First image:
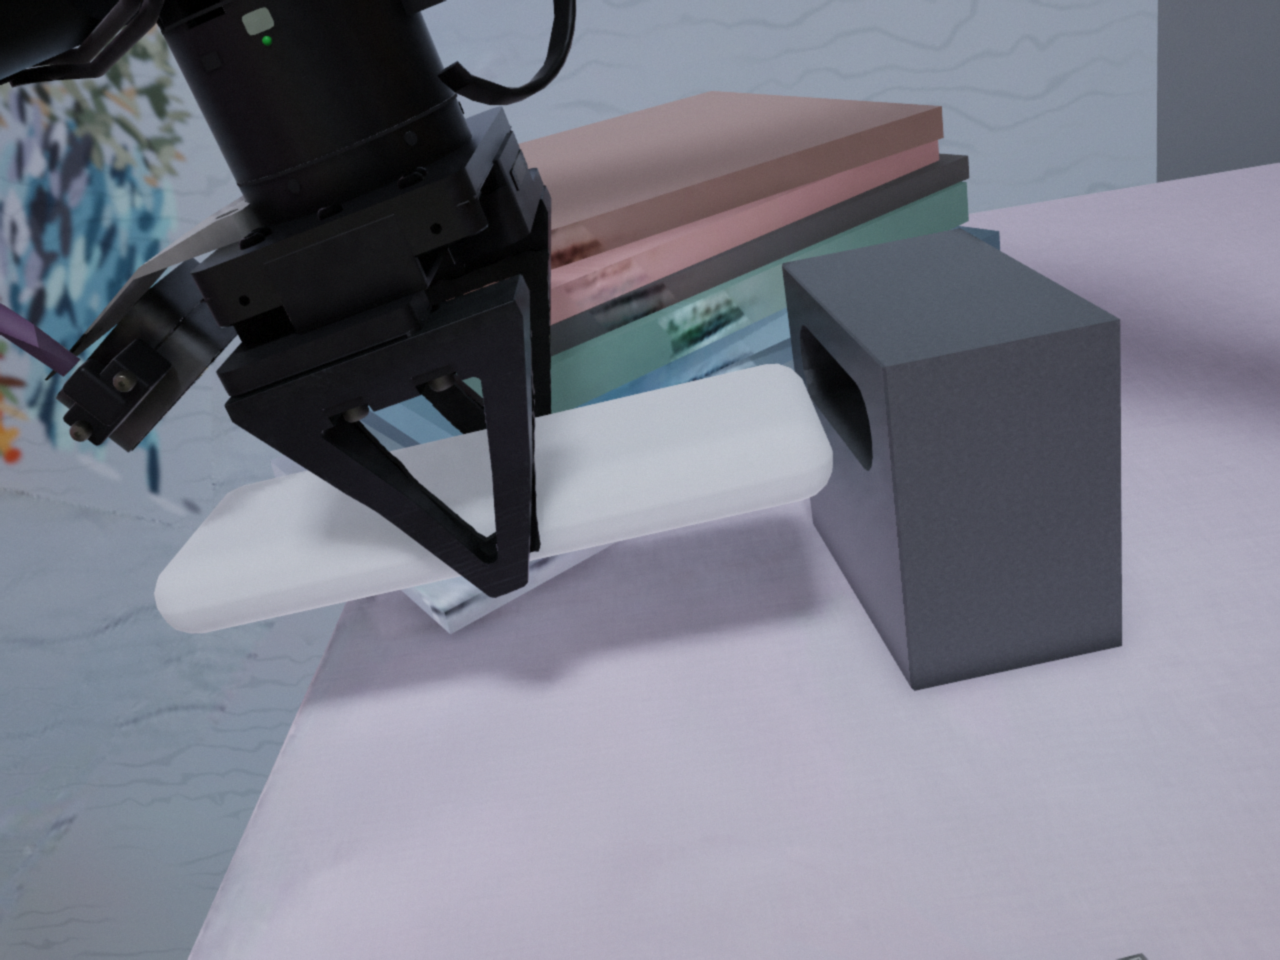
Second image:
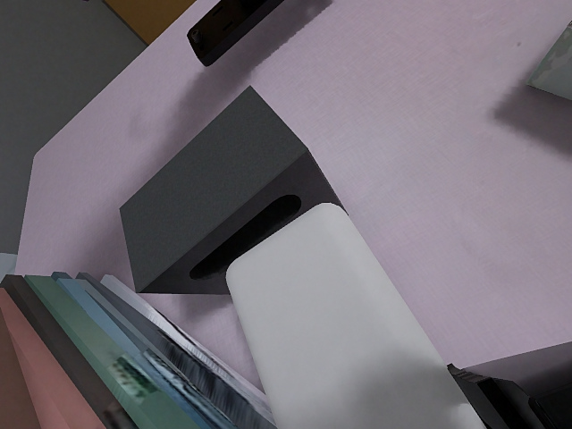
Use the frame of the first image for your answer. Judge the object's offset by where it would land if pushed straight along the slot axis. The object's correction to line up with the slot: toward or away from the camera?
Away
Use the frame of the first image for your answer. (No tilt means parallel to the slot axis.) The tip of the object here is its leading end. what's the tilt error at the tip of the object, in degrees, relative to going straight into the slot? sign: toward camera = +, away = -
+8°
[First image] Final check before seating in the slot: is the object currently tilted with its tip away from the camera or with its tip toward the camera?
It is tilted with its tip 8° toward the camera.
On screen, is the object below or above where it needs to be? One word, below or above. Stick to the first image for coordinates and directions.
below
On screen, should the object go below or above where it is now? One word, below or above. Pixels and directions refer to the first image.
above
